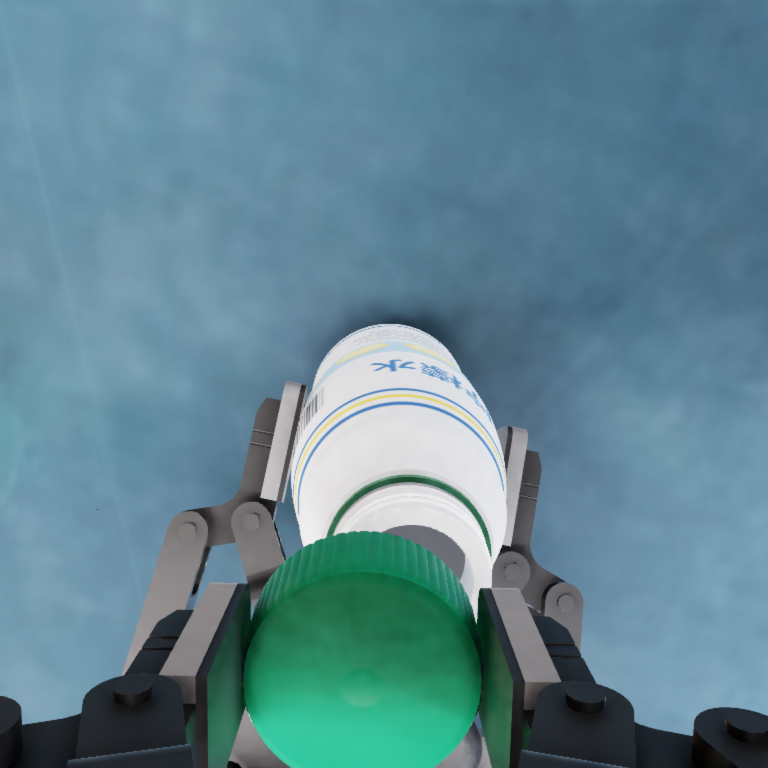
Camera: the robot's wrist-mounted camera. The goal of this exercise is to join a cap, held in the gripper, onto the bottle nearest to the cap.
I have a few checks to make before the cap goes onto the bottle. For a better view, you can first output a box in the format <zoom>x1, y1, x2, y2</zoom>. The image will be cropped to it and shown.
<zoom>120, 368, 520, 768</zoom>
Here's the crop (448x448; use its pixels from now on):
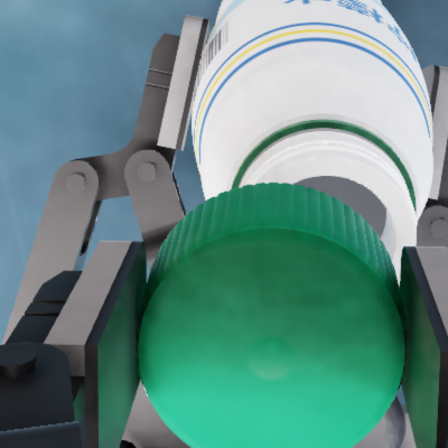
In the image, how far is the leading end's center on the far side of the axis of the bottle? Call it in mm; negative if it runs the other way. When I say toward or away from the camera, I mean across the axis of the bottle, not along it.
1
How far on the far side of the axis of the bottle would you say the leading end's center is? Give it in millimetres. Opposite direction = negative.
1
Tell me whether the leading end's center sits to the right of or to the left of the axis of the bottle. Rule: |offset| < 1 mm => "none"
Left
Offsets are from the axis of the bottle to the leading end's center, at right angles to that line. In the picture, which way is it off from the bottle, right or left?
left
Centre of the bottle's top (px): [325, 242]
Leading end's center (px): [273, 300]
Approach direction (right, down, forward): [-0.02, -0.19, 0.98]
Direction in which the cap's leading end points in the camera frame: [-0.01, -0.19, 0.98]
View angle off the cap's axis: 28 degrees
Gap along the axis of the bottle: 20 mm
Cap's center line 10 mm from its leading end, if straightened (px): [272, 331]
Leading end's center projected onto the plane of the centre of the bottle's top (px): [273, 249]
